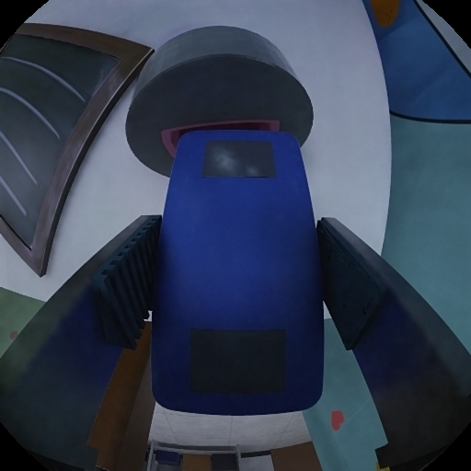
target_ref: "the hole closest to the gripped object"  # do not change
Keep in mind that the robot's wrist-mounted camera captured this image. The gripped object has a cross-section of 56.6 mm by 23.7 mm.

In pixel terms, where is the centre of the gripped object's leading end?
[238, 143]

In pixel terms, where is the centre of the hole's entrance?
[221, 138]

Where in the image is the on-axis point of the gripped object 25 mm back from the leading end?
[238, 183]

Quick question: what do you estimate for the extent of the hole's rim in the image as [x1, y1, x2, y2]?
[170, 122, 271, 155]

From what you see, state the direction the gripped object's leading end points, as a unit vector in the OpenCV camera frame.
[0.01, -0.93, 0.36]

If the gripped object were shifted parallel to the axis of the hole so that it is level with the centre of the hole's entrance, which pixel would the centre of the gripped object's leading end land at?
[235, 124]

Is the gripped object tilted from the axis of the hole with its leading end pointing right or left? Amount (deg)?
7° right

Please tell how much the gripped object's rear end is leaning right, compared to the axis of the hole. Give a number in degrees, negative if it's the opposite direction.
-7

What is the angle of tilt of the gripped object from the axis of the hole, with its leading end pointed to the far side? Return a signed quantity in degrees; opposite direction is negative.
8

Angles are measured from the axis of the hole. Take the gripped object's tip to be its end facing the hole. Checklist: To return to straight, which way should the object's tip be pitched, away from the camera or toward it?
The tip should be pitched 8° toward the camera.

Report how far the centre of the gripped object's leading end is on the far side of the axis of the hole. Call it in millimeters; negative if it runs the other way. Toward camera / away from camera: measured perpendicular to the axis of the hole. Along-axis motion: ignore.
-10.5

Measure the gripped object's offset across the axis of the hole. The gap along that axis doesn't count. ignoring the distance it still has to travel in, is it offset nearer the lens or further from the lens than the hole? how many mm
nearer the lens, 10.5 mm
